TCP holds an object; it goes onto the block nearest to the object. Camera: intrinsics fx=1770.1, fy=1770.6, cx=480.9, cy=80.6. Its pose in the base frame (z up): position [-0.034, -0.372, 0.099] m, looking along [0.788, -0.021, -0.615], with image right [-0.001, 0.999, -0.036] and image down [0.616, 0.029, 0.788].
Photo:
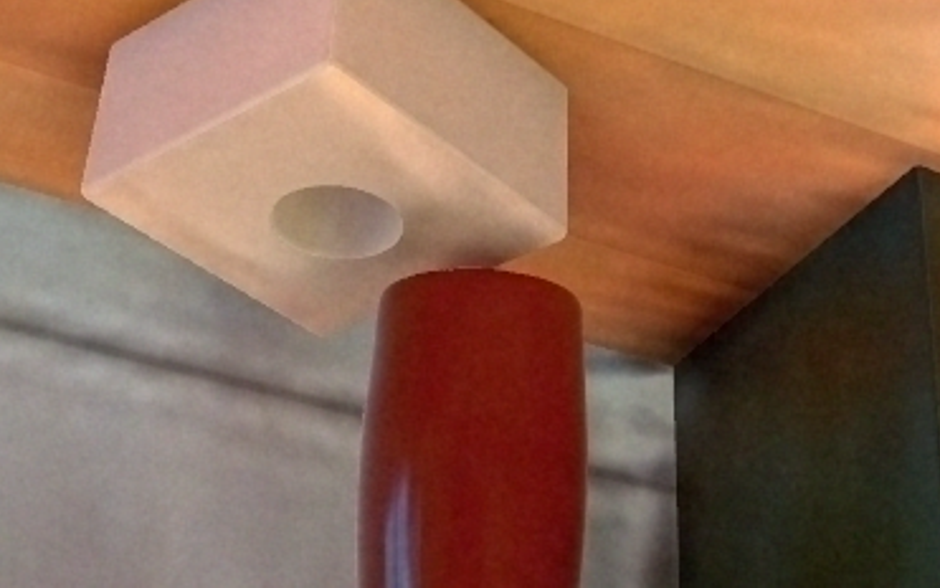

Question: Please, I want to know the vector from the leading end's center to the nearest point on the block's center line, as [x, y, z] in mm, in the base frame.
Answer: [-4.2, -13.3, 0.0]

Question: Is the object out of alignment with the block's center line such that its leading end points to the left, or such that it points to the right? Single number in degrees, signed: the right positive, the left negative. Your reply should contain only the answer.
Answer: 0

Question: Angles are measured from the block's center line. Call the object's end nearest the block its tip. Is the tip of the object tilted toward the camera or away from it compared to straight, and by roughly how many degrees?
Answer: Toward the camera, 11°

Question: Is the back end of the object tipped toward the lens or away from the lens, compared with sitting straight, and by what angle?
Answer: Away from the lens, 11°

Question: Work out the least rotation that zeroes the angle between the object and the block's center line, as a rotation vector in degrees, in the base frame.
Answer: [0, -11, 0]

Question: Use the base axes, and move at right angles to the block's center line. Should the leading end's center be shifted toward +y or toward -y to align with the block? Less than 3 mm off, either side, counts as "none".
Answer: -y

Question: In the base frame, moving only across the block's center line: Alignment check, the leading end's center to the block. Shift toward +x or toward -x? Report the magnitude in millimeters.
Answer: -x, 4 mm

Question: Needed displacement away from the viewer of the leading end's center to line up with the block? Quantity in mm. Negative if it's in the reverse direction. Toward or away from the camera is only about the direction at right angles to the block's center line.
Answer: -3

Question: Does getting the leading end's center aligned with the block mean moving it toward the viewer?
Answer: Yes
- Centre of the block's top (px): x=325, y=218
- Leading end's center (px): x=480, y=302
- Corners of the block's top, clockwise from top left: x=73, y=196, x=329, y=64, x=572, y=240, x=321, y=342
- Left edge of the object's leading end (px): x=377, y=295
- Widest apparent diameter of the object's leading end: 206 px
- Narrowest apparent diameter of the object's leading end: 71 px
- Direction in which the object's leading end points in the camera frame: [0.04, -0.89, 0.46]
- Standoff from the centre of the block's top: 5 mm
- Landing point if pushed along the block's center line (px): x=482, y=250
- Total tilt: 11°
